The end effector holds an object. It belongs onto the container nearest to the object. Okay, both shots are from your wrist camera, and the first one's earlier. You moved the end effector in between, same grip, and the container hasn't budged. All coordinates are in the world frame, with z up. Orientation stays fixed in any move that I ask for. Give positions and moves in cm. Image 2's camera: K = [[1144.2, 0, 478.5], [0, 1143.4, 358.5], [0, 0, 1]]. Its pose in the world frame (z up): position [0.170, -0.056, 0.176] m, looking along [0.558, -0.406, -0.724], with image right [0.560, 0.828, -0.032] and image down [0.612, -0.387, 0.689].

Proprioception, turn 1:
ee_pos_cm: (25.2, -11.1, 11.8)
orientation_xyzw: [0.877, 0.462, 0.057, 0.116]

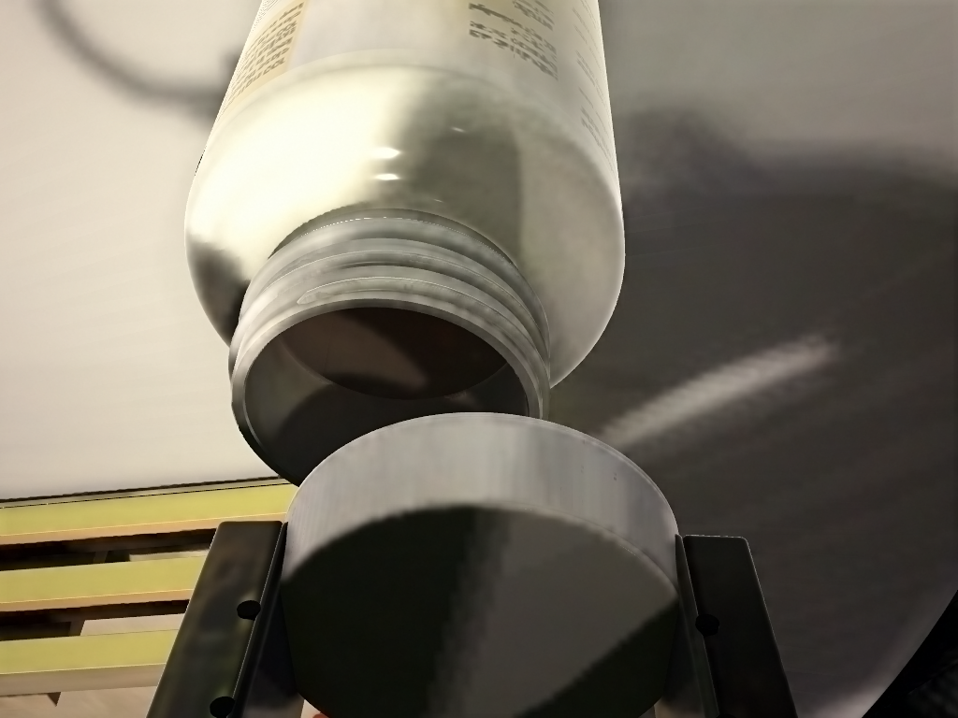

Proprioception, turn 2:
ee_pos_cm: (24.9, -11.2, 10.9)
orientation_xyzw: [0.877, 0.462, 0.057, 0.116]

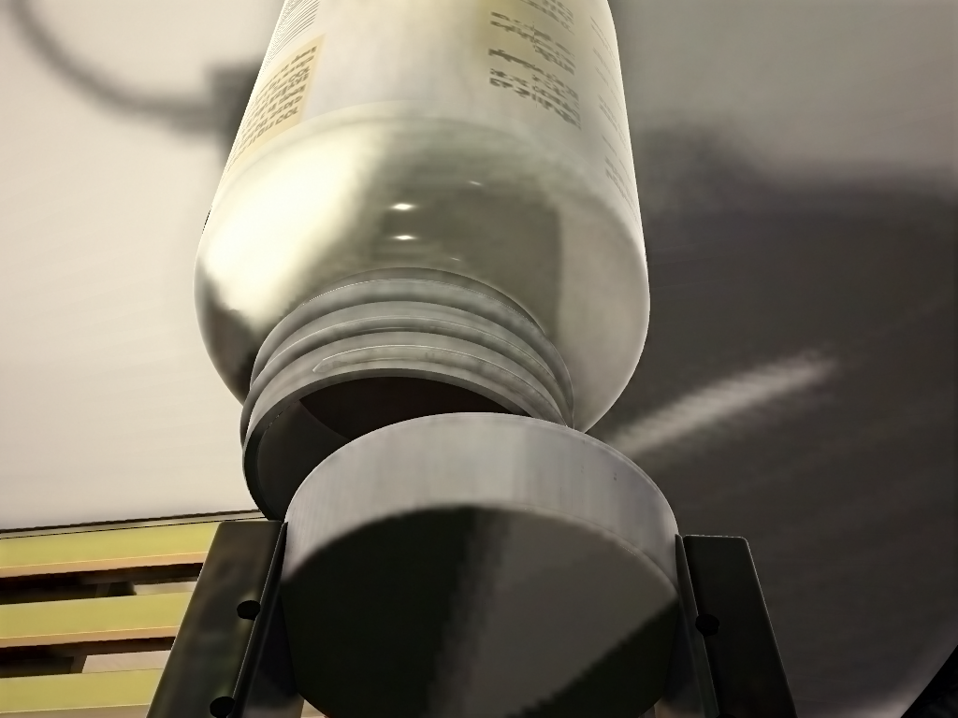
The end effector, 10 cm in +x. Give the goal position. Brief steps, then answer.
Now at (24.9, -11.2, 10.9)
Move by (10.0, 0.0, 0.0)
x: 24.9 + 10.0 = 34.9
y: -11.2 + 0.0 = -11.2
z: 10.9 + 0.0 = 10.9
=> (34.9, -11.2, 10.9)
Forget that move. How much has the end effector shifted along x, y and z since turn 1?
(-0.3, -0.1, -0.9)
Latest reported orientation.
[0.877, 0.462, 0.057, 0.116]
